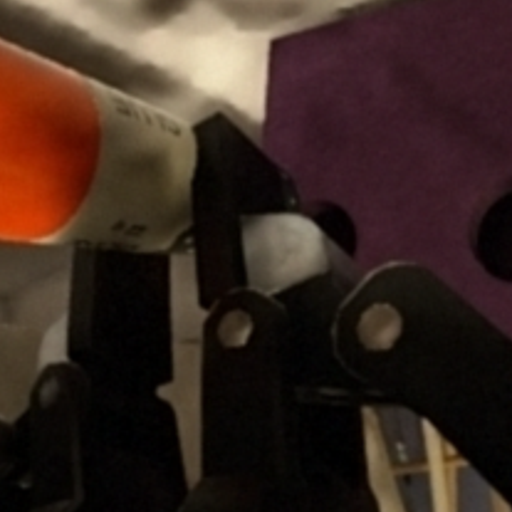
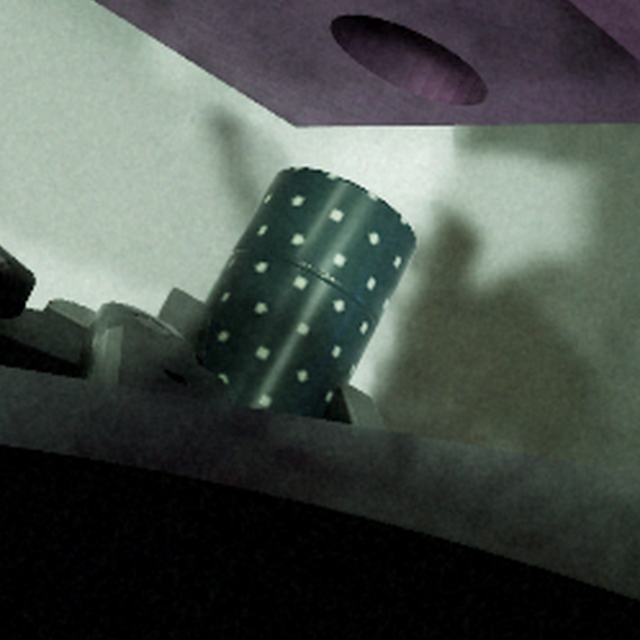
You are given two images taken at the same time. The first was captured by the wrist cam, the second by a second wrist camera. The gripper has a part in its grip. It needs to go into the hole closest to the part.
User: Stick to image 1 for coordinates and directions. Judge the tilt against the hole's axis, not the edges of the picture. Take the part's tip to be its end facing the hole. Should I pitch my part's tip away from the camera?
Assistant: No.
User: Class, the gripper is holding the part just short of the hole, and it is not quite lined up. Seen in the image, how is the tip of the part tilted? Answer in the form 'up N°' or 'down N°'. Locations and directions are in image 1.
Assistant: up 5.1°
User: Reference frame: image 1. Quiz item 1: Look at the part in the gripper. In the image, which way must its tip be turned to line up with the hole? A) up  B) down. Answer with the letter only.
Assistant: B
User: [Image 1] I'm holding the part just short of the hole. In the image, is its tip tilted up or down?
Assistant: Up
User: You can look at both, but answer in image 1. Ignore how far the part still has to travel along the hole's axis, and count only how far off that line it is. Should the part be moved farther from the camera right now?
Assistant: No
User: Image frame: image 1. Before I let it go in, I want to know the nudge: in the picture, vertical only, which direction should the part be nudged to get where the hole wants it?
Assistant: Down
